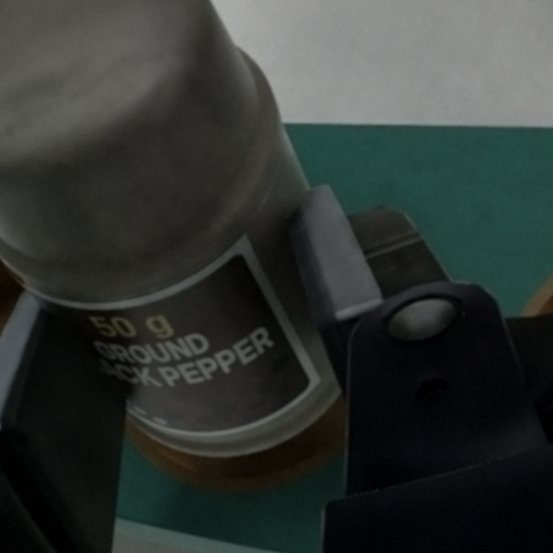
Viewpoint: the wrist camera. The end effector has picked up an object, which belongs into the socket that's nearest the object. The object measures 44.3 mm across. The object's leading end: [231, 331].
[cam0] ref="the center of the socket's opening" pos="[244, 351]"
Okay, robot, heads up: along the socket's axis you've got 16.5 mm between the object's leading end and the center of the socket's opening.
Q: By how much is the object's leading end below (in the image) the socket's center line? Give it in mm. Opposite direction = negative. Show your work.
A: Leading end at [231, 331], socket at [244, 351]
Gap along the axis ≈ 16.5 mm
Pushed straight in, it lands at [254, 365]
Its miss has a component of 16.1 px down in the image
Scale that way ≈ 4.93 px/mm
Offset = 16.1 / 4.93 = 3.3 mm
So: 3.3
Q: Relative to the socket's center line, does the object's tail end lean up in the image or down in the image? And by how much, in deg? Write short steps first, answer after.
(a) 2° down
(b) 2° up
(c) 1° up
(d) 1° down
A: Leading end at [231, 331]
50 mm back along its center line: [123, 148]
If it were straight, that would be at [116, 162]
The difference has a component of 12.9 px up in the image
At about 6.88 px/mm, that's 12.9 / 6.88 = 1.9 mm
Its tail end leans asin(1.9 / 50) = 2° that way, so its leading end points down in the image
So: b
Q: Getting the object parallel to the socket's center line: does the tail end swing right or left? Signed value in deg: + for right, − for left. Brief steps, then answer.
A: Leading end at [231, 331]
50 mm back along its center line: [123, 148]
If it were straight, that would be at [116, 162]
The difference has a component of 6.0 px right
At about 8.1 px/mm, that's 6.0 / 8.1 = 0.7 mm
Its tail end leans asin(0.7 / 50) = 1° that way, so its leading end points left
So: -1
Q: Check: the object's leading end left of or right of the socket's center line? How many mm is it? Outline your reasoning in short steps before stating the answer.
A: Leading end at [231, 331], socket at [244, 351]
Gap along the axis ≈ 16.5 mm
Pushed straight in, it lands at [254, 365]
Its miss has a component of 10.0 px right
Scale that way ≈ 5.27 px/mm
Offset = 10.0 / 5.27 = 1.9 mm
So: Right, 1.9 mm
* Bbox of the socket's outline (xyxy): [121, 237, 374, 476]
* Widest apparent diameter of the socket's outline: 261 px
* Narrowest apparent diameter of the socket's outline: 230 px
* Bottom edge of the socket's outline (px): [248, 477]
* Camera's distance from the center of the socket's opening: 14.9 cm
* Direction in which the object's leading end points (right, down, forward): [0.29, 0.63, 0.72]
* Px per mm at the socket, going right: 5.2
